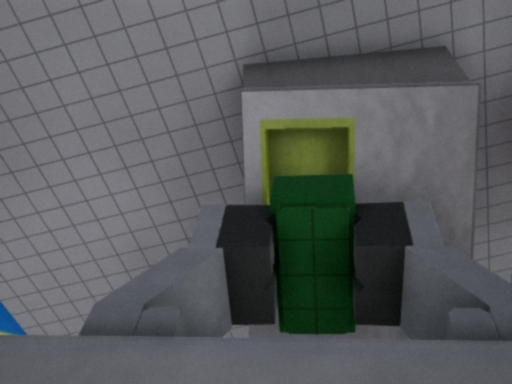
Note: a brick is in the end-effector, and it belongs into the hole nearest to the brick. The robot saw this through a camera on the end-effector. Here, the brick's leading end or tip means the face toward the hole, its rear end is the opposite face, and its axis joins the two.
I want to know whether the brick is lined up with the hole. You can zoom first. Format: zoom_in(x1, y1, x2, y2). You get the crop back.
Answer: zoom_in(200, 70, 500, 370)
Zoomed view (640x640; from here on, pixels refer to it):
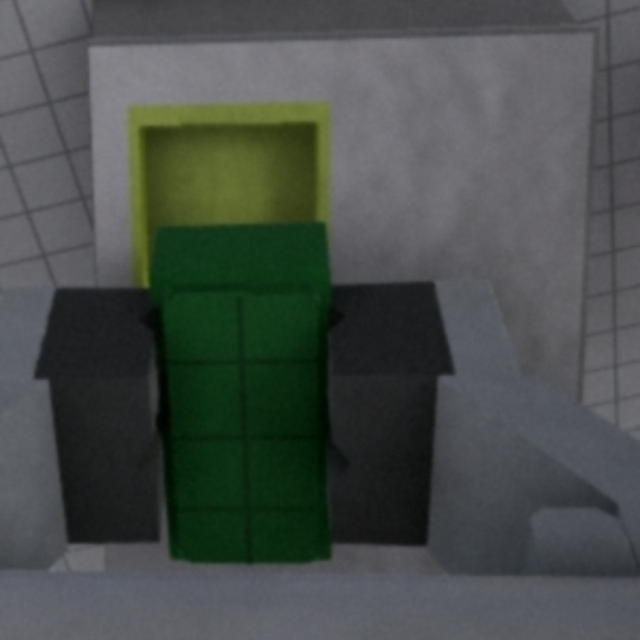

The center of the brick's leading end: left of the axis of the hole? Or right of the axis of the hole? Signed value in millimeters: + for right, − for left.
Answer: 2

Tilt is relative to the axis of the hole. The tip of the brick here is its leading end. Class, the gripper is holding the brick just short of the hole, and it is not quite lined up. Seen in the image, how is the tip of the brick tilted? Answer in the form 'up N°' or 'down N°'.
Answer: up 15°

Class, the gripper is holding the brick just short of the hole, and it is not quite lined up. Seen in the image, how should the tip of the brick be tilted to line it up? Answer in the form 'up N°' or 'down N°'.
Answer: down 15°

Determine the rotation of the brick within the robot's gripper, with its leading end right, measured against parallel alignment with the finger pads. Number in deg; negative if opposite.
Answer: 0

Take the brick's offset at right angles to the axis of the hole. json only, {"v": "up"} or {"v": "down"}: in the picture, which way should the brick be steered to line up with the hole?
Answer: {"v": "up"}

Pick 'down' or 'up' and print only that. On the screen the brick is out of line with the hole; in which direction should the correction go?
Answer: up

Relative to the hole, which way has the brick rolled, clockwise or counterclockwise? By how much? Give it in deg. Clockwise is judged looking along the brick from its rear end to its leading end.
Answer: Counterclockwise, 1°
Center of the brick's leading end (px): x=245, y=369
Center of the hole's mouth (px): x=230, y=283
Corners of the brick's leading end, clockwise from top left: x=155, y=226, x=326, y=221, x=327, y=500, x=174, y=500
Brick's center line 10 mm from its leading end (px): x=244, y=428
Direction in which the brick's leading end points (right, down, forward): [0.10, -0.45, 0.89]
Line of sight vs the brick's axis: 32°
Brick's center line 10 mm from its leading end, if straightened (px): x=245, y=402
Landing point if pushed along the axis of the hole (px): x=245, y=323
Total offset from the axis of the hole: 5 mm
